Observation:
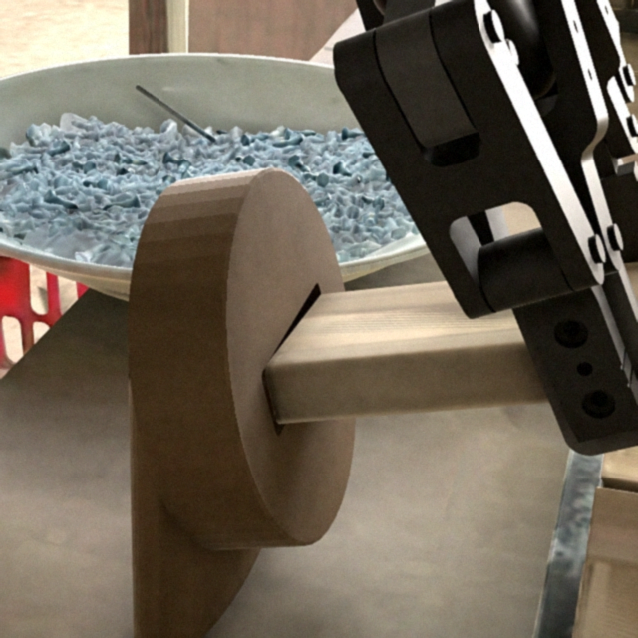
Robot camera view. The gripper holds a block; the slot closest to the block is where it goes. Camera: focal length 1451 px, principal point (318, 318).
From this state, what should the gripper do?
Twist the block 5° counterclockwise, as seen from its rear end. Then push it straight in.
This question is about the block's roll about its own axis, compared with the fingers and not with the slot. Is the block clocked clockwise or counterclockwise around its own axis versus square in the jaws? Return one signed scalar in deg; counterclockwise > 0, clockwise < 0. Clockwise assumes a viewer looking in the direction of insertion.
-6
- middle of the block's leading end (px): (300, 355)
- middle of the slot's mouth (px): (298, 355)
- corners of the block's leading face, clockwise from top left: (321, 292), (332, 345), (276, 426), (263, 367)
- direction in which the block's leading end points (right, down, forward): [-0.94, 0.10, 0.32]
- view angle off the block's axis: 71°
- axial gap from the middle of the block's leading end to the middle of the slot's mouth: 0.2 mm
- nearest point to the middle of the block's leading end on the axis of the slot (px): (299, 355)
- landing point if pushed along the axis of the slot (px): (299, 355)
